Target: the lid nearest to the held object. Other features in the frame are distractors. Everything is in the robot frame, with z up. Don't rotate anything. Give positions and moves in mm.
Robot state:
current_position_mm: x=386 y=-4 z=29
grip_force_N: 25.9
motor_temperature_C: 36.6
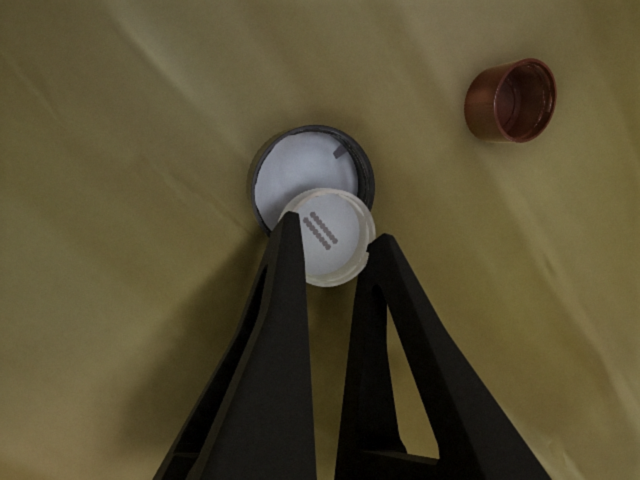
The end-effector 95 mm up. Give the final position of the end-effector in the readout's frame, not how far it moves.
x=386 y=-4 z=124
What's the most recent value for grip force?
25.9 N
